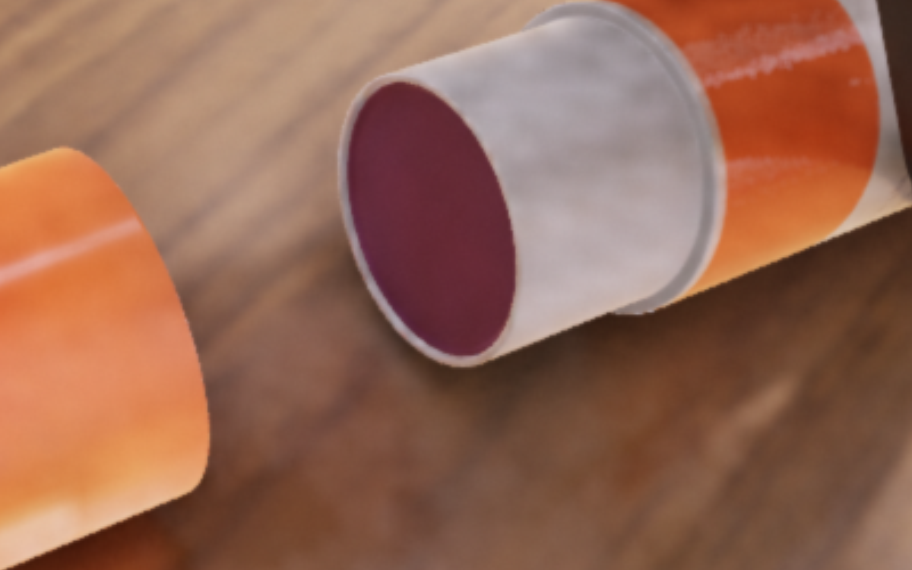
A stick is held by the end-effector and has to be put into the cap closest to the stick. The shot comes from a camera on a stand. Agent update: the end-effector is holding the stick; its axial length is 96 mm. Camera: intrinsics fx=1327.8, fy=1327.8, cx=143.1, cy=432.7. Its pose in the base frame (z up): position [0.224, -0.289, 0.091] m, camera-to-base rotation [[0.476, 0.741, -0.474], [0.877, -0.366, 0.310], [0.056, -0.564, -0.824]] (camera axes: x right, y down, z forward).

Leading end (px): (420, 224)
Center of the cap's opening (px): (117, 324)
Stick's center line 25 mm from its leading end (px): (659, 139)
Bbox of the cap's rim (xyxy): [43, 159, 203, 481]
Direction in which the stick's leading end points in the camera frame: [-0.89, 0.34, -0.31]
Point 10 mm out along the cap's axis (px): (232, 280)
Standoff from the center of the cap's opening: 26.7 mm
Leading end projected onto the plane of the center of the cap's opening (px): (128, 338)
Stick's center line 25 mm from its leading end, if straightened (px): (656, 133)
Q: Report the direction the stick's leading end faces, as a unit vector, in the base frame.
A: [-0.02, -1.00, 0.01]
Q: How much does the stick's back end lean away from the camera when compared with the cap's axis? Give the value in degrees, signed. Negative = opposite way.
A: 0
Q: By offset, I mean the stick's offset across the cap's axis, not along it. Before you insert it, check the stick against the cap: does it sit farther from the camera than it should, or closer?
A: Closer
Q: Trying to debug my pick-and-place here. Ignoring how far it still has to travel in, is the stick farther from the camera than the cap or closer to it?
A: Closer
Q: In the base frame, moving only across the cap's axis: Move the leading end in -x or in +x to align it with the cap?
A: -x
